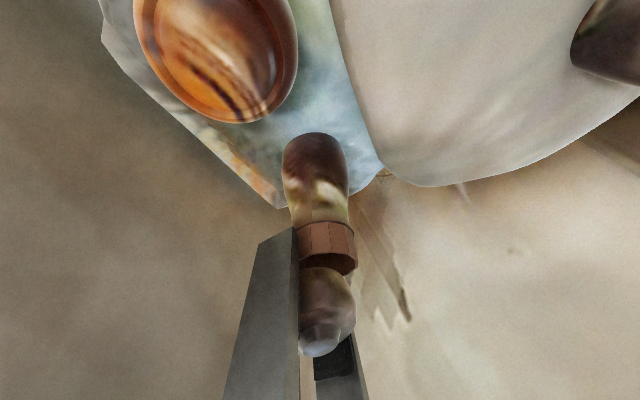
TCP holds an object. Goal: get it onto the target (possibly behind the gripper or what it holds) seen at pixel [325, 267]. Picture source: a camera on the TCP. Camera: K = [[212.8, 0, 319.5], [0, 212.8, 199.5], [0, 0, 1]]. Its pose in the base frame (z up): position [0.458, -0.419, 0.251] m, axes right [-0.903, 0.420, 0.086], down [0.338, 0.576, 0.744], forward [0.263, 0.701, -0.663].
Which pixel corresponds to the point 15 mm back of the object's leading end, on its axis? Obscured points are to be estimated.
(314, 322)
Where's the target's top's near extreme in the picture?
(325, 251)
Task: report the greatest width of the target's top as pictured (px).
68
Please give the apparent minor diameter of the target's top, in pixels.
29
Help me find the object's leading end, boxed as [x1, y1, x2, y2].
[268, 266, 345, 317]
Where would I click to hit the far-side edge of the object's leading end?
(312, 315)
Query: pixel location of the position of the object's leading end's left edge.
(269, 303)
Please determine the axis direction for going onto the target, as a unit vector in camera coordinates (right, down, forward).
[-0.09, -0.74, 0.66]
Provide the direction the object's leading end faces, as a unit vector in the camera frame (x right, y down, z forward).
[-0.24, -0.51, 0.83]
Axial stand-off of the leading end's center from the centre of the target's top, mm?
11 mm
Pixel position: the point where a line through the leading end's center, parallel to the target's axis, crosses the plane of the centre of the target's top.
(307, 274)
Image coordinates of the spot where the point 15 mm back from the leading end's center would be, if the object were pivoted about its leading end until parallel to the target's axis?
(310, 326)
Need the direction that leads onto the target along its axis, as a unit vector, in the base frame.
[0.00, 0.00, -1.00]
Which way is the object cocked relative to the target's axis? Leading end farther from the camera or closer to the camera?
farther
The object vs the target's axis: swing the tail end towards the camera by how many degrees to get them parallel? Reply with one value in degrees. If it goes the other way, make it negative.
-16.3
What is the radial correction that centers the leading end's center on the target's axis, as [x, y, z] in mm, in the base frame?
[-11.6, -2.2, 0.0]
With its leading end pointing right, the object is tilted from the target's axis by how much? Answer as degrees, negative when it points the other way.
-9.3
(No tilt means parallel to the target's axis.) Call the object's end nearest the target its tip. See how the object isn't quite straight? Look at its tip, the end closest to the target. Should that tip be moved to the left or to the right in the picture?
Right
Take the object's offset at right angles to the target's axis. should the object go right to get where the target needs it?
yes
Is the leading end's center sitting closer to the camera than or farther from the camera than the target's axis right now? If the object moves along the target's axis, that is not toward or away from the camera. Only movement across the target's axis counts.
farther
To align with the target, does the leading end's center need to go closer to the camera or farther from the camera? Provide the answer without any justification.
closer
